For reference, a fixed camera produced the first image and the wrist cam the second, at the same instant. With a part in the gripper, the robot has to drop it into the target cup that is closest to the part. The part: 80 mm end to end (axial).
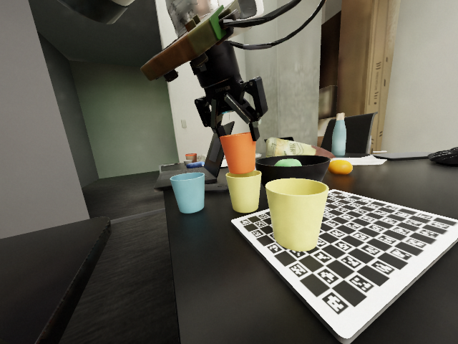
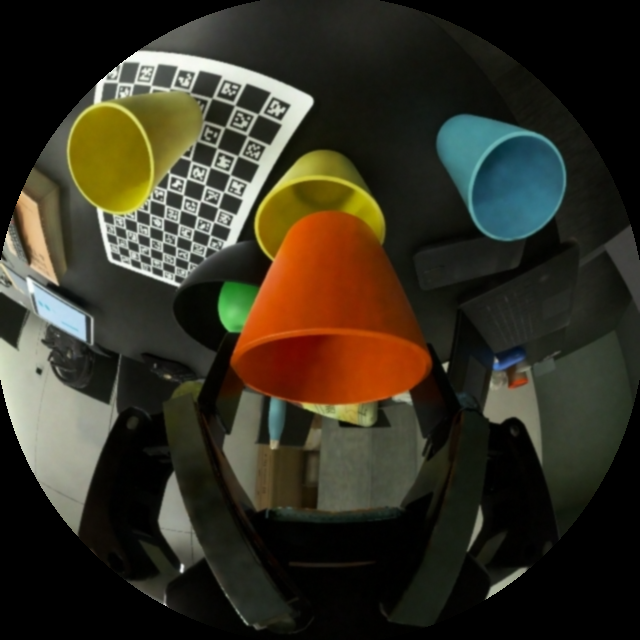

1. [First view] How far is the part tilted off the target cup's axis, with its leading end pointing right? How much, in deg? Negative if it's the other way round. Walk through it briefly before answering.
Leading end at (242, 170)
50 mm back along its center line: (239, 148)
If it were straight, that would be at (240, 148)
The difference has a component of 1.4 px left
At about 0.46 px/mm, that's 1.4 / 0.46 = 3.0 mm
Its rear end leans asin(3.0 / 50) = 3° that way, so its leading end points right
Final answer: 3
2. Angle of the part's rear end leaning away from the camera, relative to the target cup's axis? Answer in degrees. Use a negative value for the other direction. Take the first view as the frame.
-4
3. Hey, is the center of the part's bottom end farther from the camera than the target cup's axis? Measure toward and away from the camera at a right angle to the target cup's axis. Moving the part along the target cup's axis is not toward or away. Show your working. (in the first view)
The first view: leading end at (242, 170), target cup at (243, 173)
The second view: leading end at (331, 251), target cup at (319, 235)
Let g be the gap along the axis, d the offset away from the first view's camera, and s the offset to the right in the first view
s ≈ -2.3 mm
In the first view it looks 6.6 mm out along the axis: 0.98 g + 0.21 d = 6.6
In the second view it looks 7.9 mm across the axis (right is positive): 0.54 d - 0.84 s = 7.9
Solving: g = 4.4 mm, d = 11.1 mm
Final answer: Yes
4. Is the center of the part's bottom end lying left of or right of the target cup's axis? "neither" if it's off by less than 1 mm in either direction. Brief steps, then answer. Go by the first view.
Leading end at (242, 170), target cup at (243, 173)
Gap along the axis ≈ 4.3 mm
Pushed straight in, it lands at (242, 172)
Its miss has a component of 1.0 px left
Scale that way ≈ 0.45 px/mm
Offset = 1.0 / 0.45 = 2.2 mm
Final answer: Left
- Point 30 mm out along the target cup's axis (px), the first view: (242, 159)
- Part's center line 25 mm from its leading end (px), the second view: (331, 280)
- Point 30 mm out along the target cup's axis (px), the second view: (316, 272)
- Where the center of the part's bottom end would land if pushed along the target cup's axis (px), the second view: (331, 246)
